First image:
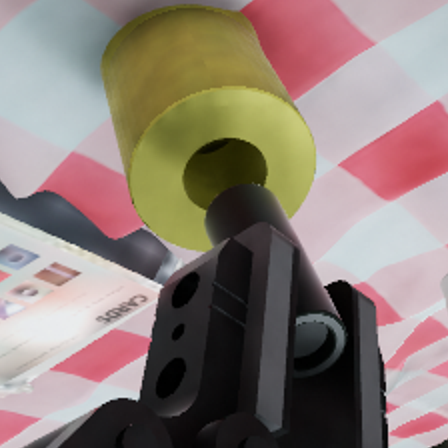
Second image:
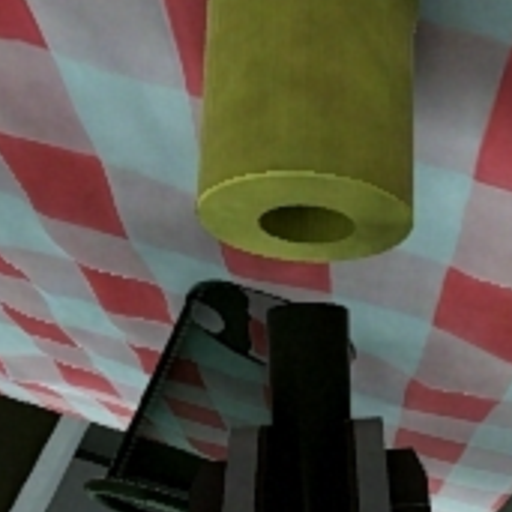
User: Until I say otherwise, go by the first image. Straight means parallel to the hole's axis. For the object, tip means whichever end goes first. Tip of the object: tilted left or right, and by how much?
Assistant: Left by 2°

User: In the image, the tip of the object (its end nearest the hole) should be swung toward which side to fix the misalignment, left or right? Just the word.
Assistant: right

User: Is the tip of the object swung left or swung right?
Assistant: It's swung left.

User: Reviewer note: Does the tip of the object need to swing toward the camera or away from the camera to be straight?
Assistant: The tip needs to swing 5° toward the camera.

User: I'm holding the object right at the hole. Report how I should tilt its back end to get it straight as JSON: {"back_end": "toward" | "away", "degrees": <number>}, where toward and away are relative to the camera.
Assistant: {"back_end": "away", "degrees": 5}

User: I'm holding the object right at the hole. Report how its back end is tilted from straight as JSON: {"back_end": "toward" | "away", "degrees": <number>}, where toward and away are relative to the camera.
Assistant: {"back_end": "toward", "degrees": 5}
